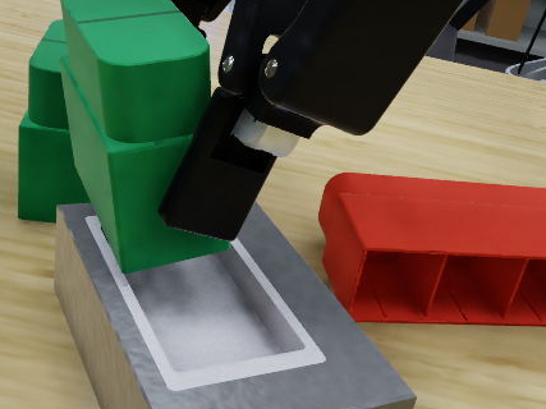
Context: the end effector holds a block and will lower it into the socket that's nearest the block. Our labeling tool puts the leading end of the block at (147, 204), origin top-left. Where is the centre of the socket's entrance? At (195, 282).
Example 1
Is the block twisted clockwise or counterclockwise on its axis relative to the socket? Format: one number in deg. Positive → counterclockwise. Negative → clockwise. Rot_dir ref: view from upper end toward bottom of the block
-2
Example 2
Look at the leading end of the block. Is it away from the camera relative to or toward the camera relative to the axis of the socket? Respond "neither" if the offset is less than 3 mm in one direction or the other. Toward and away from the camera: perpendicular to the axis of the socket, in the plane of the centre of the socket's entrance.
away
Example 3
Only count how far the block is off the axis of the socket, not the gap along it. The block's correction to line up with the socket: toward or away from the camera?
Toward
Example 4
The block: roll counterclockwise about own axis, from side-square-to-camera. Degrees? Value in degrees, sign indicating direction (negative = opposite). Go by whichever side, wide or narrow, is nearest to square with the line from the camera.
13
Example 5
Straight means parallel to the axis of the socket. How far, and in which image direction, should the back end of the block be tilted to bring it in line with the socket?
9° to the right
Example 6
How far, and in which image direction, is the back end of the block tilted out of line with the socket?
9° to the left
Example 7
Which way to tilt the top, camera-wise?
Away from the camera.
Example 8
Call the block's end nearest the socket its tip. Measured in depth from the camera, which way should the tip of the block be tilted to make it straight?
Toward the camera
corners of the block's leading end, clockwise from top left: (74, 164), (166, 147), (231, 249), (122, 275)
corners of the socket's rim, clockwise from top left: (99, 225), (211, 216), (307, 348), (174, 373)
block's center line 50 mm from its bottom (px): (132, 48)
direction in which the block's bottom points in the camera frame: [-0.04, 0.81, 0.59]
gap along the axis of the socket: 6.4 mm
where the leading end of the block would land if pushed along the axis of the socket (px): (145, 222)
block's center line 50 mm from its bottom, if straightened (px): (163, 45)
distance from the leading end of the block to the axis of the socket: 34.2 mm
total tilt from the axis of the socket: 10°
